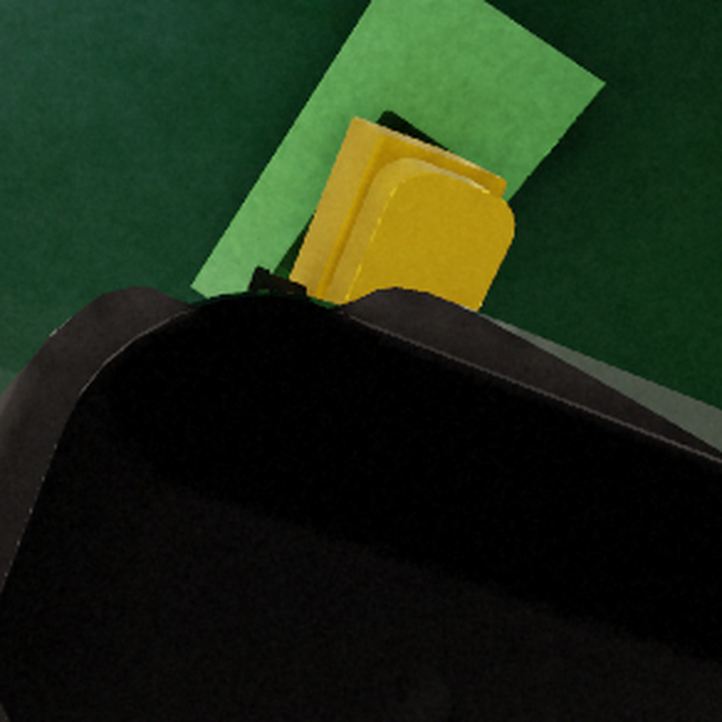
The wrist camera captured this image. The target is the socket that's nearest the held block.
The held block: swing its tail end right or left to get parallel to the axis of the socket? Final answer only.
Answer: Left

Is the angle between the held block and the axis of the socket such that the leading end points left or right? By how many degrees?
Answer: Left, 13.4°

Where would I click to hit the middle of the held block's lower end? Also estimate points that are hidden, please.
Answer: (362, 235)

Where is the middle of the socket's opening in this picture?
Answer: (370, 233)

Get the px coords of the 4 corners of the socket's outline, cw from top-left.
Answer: (386, 107), (489, 177), (356, 343), (265, 282)

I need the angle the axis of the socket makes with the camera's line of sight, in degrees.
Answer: 18.2°

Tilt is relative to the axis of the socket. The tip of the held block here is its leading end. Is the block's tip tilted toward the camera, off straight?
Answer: No.

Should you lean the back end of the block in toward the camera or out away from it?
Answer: away

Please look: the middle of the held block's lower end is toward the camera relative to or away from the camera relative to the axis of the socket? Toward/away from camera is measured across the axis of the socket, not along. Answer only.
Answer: Toward

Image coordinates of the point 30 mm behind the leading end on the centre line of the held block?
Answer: (382, 272)

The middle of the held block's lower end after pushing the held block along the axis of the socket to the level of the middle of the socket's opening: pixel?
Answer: (364, 227)

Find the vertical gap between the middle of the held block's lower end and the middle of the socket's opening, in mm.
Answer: 8.3 mm

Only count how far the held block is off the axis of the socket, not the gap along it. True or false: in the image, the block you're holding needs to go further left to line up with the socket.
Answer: False

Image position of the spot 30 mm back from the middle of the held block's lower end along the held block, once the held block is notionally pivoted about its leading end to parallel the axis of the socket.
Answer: (353, 273)

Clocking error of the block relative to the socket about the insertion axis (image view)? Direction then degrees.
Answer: CCW 12.1 deg

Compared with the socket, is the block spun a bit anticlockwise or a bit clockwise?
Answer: anticlockwise
